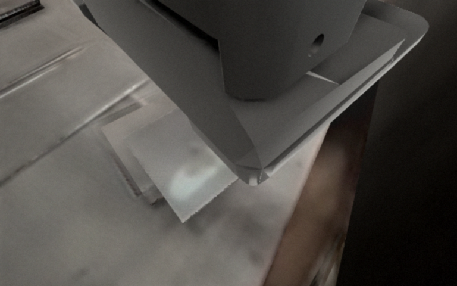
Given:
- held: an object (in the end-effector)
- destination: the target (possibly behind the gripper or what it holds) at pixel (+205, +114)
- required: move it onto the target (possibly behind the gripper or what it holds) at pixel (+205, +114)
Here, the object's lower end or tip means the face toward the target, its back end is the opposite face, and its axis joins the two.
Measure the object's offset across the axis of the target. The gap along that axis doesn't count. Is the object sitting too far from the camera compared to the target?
No

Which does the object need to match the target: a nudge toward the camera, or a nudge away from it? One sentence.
It needs a nudge away from the camera.

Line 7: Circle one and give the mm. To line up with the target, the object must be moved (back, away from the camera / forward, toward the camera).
Back, away from the camera, 9.5 mm

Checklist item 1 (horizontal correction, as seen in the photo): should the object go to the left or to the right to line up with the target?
Left

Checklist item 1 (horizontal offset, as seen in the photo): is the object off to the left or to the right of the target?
Right

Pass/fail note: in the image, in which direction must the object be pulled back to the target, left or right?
Left
